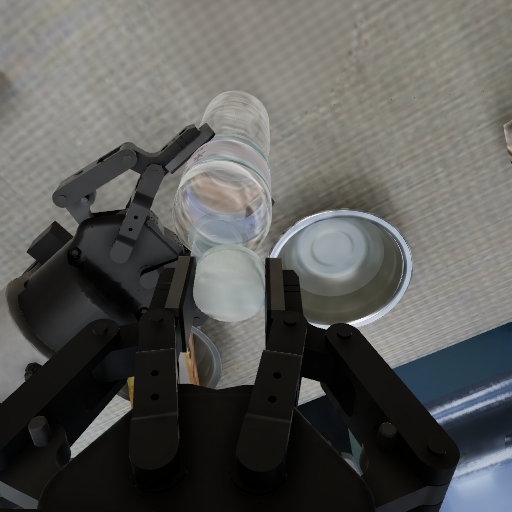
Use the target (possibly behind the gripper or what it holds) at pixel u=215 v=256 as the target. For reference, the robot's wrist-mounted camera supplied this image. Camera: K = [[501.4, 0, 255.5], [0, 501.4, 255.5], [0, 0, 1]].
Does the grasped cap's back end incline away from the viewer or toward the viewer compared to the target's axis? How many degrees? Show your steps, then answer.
Leading end at [230, 272]
10 mm back along its center line: [229, 287]
If it were straight, that would be at [229, 285]
The difference has a component of 1.7 px away from the viewer
At about 1.92 px/mm, that's 1.7 / 1.92 = 0.9 mm
Its back end leans asin(0.9 / 10) = 5° that way, so its leading end points toward the viewer
So: 5° away

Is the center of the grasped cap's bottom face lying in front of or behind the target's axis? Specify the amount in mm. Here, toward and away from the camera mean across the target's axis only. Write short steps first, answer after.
Leading end at [230, 272], target at [215, 256]
Gap along the axis ≈ 30.6 mm
Pushed straight on, it lands at [234, 236]
Its miss has a component of 22.0 px toward the viewer
Scale that way ≈ 1.72 px/mm
Offset = 22.0 / 1.72 = 12.8 mm
So: 12.8 mm in front

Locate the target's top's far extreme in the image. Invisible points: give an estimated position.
[213, 277]

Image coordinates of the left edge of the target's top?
[190, 253]

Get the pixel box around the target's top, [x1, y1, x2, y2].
[190, 235, 240, 277]

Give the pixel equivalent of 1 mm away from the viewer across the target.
1.7

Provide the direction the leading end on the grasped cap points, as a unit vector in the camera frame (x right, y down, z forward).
[0.03, -0.61, 0.79]

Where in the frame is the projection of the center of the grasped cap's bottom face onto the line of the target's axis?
[210, 293]
